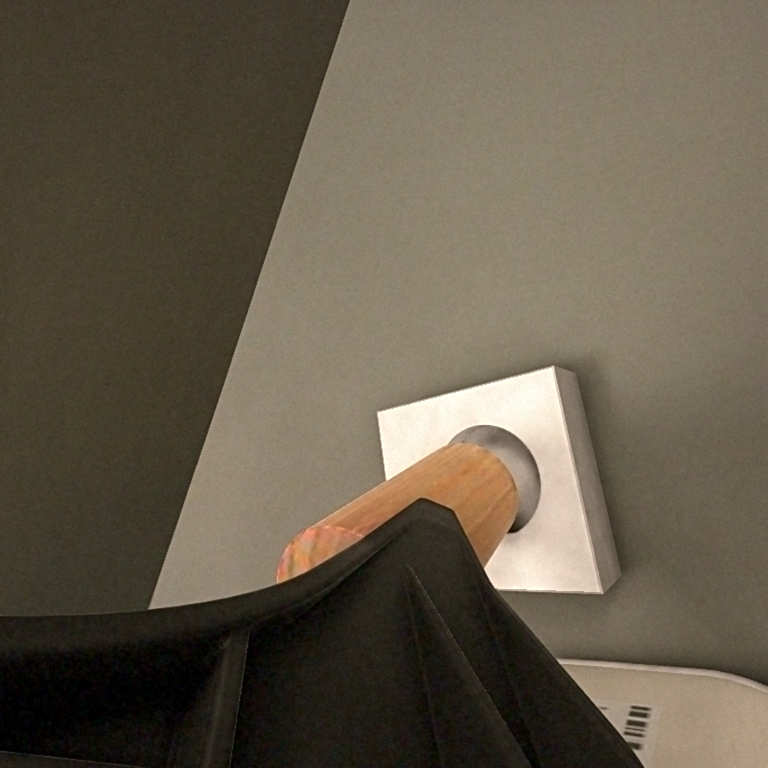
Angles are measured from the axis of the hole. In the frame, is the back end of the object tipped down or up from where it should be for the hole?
down
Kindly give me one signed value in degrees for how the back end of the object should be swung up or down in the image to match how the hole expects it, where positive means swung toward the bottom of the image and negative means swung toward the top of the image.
-14°
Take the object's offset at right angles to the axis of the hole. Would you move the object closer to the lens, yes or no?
Yes
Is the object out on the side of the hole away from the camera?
Yes
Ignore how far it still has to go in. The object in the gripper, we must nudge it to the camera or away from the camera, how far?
To the camera, 5.4 mm.
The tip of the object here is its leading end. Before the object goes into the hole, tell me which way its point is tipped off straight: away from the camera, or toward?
Away
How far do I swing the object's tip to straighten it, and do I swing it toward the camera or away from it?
6°, toward the camera
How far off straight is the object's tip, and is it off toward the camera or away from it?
6°, away from the camera
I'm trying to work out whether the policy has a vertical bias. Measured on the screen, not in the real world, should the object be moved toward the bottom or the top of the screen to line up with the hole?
Top
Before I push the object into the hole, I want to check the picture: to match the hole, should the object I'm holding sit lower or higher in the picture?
higher
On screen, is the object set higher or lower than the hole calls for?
lower
